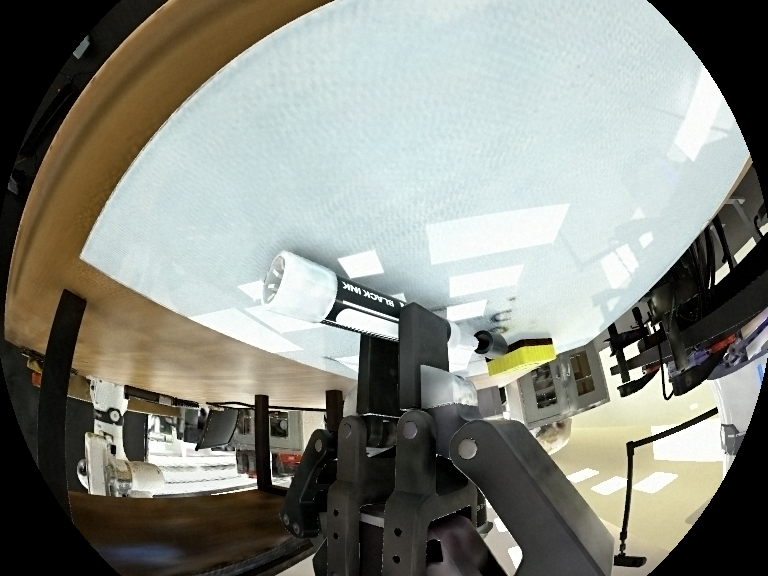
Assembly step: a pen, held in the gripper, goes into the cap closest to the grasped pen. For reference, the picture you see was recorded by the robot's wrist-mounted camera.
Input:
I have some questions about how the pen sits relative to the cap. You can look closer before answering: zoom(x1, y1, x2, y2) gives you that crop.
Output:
zoom(430, 280, 530, 380)
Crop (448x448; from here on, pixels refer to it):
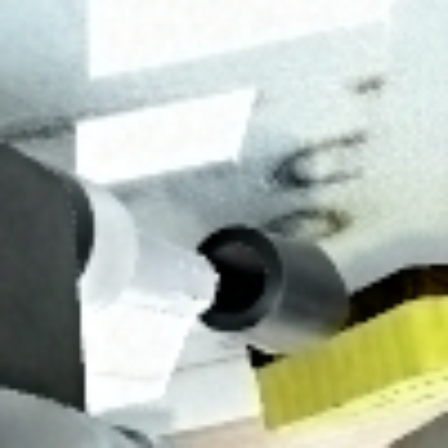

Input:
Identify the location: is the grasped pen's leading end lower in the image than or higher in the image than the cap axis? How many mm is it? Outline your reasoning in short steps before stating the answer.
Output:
Leading end at (187,285), cap at (232,278)
Gap along the axis ≈ 12.5 mm
Pushed straight in, it lands at (225,296)
Its miss has a component of 19.5 px toward the bottom of the picture
Scale that way ≈ 7.15 px/mm
Offset = 19.5 / 7.15 = 2.7 mm
Answer: 2.7 mm lower

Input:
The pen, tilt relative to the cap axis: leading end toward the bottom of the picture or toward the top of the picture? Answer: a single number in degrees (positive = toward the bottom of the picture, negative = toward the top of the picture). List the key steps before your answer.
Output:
Leading end at (187,285)
20 mm back along its center line: (113,263)
If it were straight, that would be at (115,264)
The difference has a component of 0.2 px toward the bottom of the picture
At about 8.46 px/mm, that's 0.2 / 8.46 = 0.0 mm
Its rear end leans asin(0.0 / 20) = 0° that way
Answer: 0
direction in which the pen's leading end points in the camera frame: [0.70, 0.30, 0.65]
